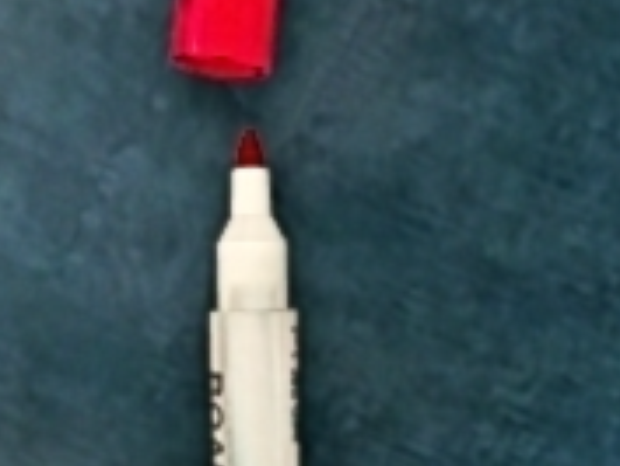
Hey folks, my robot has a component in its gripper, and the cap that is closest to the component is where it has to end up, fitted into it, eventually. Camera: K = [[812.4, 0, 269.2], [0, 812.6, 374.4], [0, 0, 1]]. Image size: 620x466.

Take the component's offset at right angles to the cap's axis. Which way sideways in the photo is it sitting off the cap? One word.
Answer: right

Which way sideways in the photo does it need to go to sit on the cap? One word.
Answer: left

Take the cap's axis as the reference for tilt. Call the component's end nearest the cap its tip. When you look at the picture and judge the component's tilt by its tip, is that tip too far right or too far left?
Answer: The tip is too far left.
